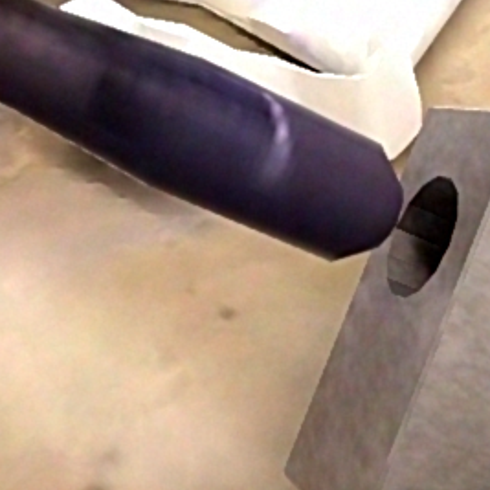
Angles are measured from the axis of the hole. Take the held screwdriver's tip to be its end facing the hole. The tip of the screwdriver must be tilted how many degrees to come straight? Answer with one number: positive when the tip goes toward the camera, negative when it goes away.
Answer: +3.3°
